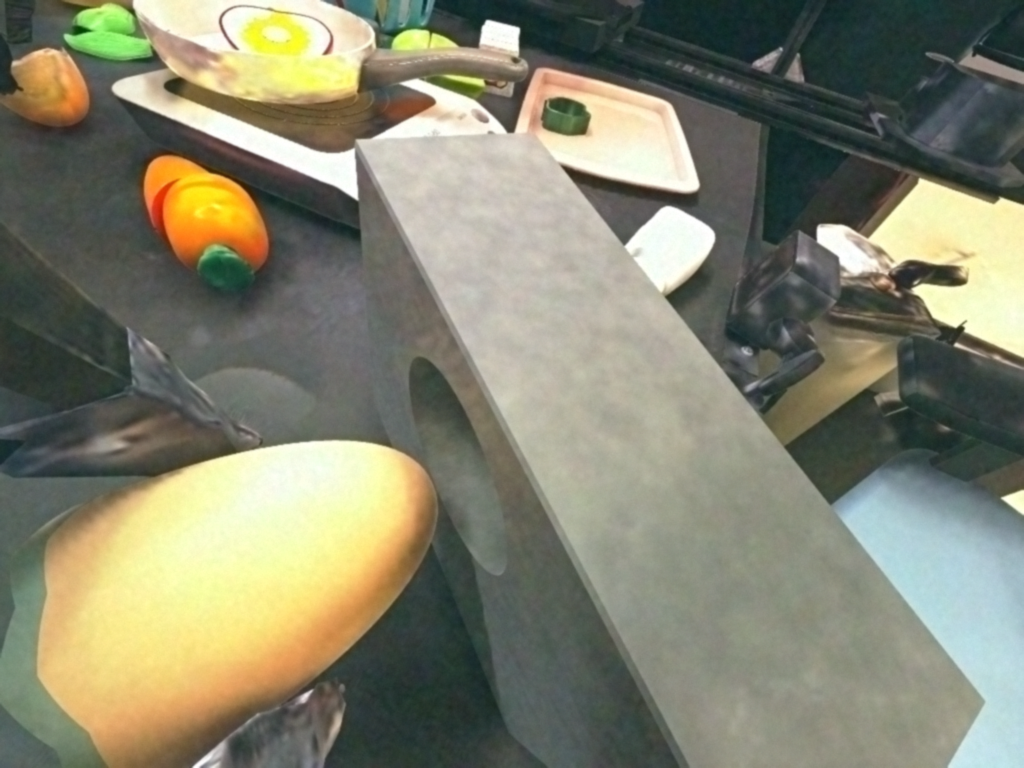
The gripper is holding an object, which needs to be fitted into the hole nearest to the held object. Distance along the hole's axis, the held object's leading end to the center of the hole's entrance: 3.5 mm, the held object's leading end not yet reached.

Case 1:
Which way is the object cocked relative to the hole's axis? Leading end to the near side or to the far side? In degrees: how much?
9° to the near side
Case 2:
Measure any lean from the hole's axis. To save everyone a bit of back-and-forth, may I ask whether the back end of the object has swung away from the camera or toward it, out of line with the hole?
Away
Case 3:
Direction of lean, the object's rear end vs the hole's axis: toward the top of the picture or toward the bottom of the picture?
Down
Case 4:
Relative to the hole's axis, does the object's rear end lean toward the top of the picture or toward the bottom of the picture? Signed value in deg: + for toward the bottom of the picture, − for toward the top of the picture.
4
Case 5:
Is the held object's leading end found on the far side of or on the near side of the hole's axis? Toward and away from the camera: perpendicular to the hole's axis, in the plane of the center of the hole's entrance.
Far side
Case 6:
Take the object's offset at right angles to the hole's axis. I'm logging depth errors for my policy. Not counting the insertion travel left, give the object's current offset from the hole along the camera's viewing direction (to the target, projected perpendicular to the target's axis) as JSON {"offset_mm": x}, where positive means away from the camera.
{"offset_mm": 5}
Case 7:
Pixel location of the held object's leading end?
(432, 482)
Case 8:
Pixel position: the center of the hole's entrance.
(450, 464)
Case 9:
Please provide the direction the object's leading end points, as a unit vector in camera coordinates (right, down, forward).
[0.87, -0.39, 0.29]
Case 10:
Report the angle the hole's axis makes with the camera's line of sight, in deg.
76
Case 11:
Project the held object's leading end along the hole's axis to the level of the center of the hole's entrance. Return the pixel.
(448, 475)
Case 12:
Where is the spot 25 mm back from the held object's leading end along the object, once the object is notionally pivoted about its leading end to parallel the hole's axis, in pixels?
(292, 541)
